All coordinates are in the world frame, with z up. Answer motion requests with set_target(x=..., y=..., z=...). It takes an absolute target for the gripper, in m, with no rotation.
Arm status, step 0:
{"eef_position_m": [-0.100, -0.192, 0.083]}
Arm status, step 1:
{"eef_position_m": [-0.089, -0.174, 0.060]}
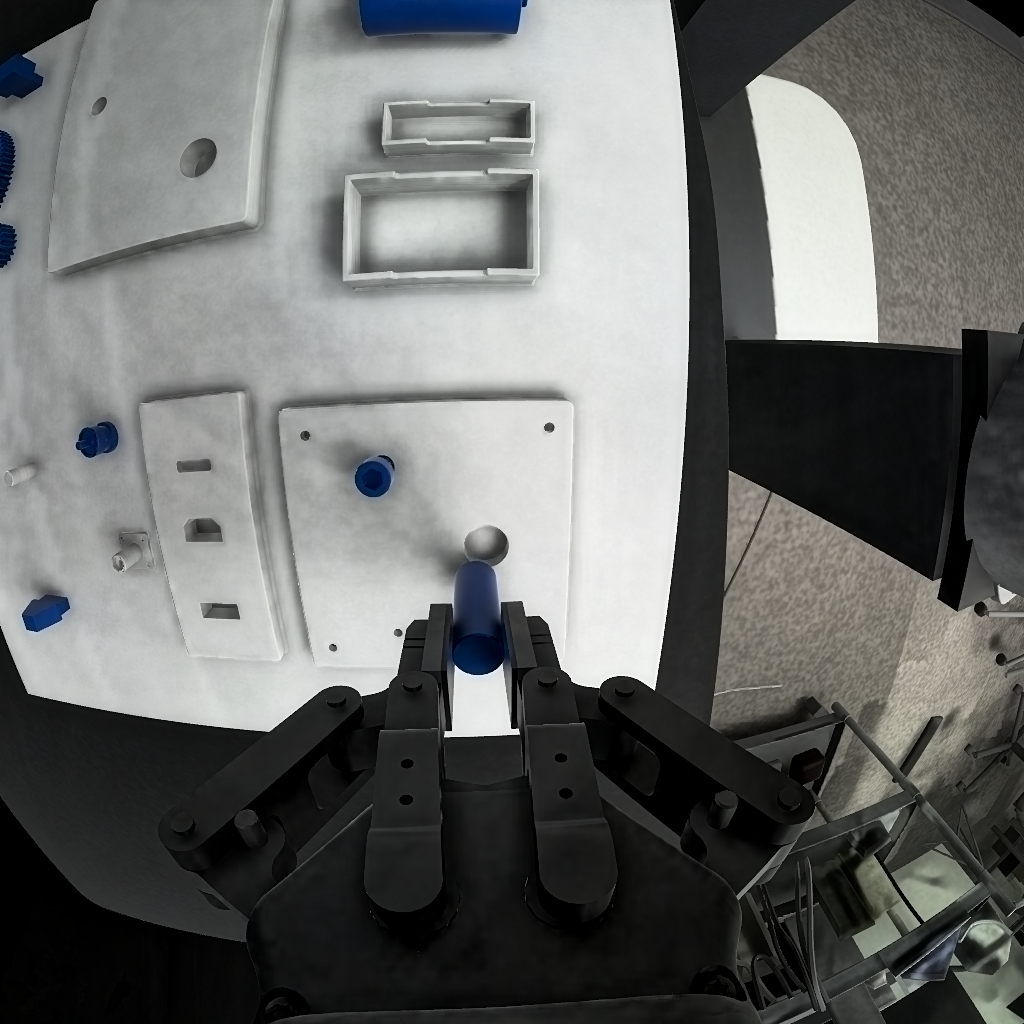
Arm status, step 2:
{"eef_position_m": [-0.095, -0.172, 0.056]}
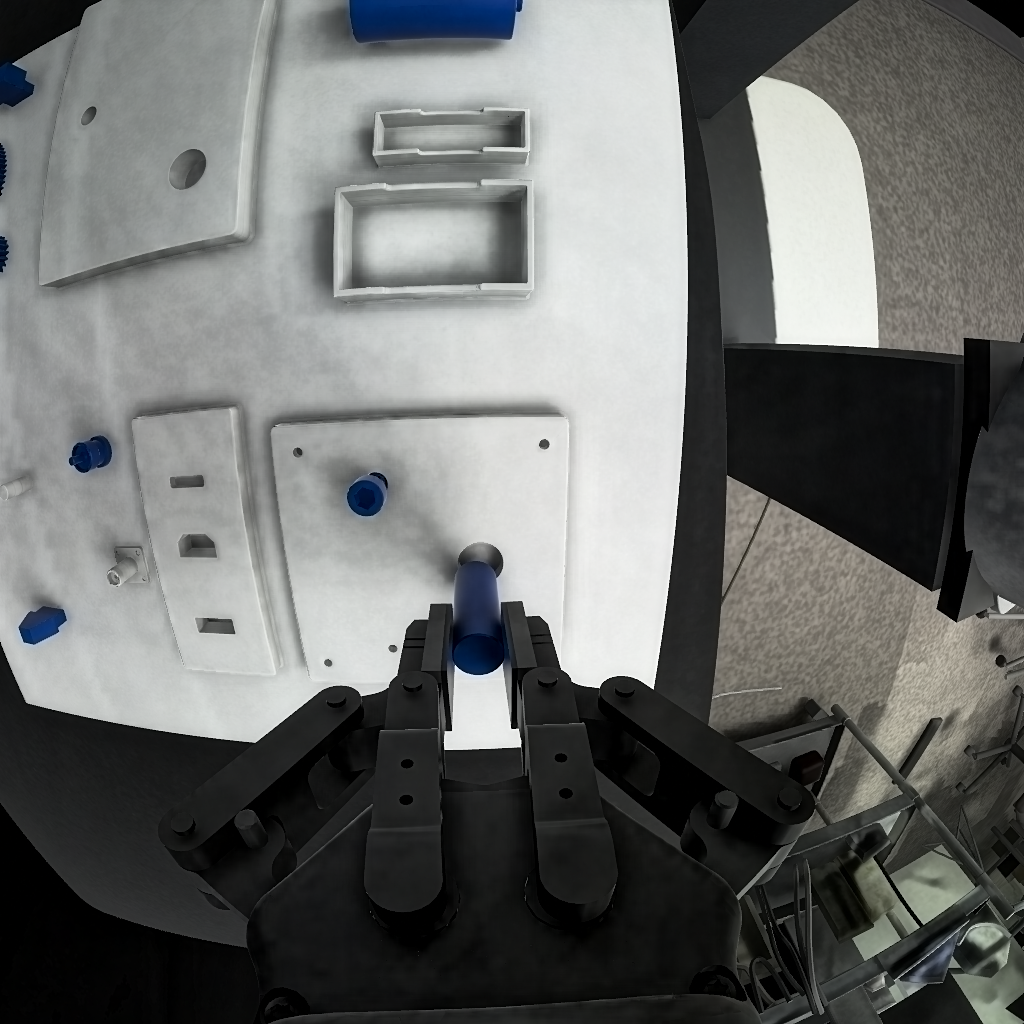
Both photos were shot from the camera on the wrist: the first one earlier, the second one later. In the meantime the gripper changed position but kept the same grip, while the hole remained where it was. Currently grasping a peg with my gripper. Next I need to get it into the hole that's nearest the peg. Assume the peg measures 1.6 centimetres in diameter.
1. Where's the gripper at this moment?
[-0.095, -0.172, 0.056]
